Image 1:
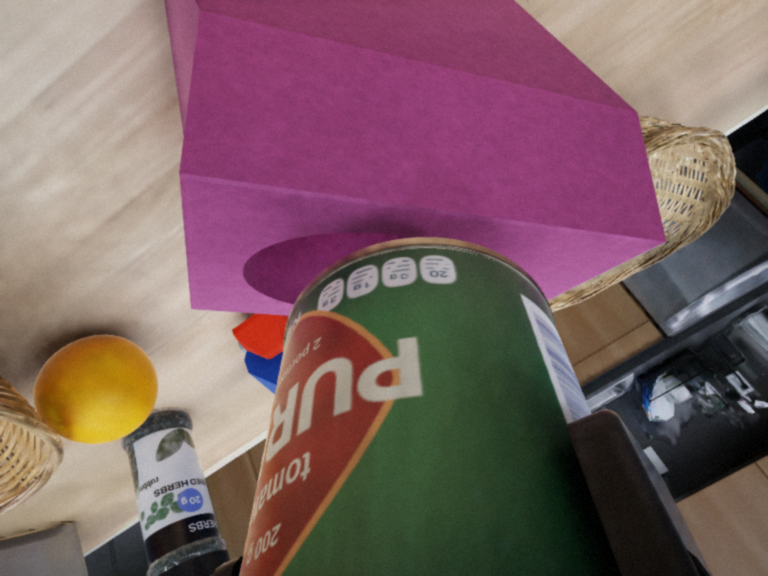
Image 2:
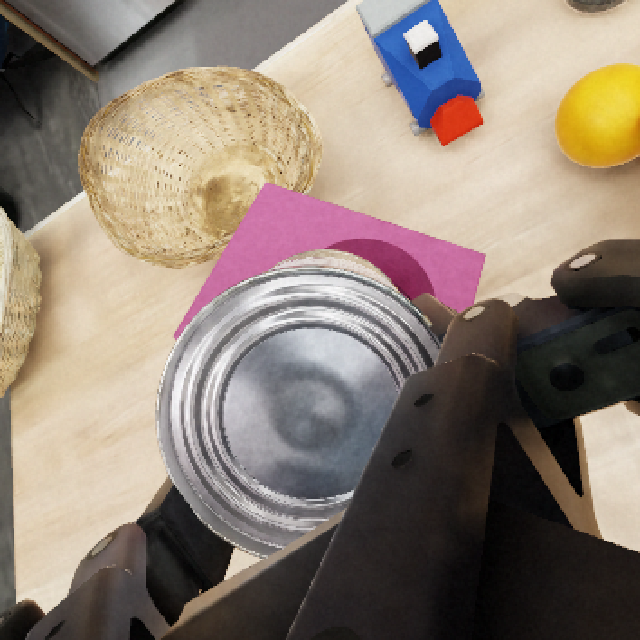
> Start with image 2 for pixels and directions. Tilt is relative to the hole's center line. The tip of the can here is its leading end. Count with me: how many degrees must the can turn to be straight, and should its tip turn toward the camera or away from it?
33 degrees, toward the camera.

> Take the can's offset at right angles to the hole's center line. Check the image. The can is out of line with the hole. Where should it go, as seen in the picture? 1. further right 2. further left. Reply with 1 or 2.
1

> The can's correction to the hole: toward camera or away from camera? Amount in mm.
Away from camera, 29 mm.

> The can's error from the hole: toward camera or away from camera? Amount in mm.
Toward camera, 29 mm.

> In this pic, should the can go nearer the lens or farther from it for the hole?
Farther
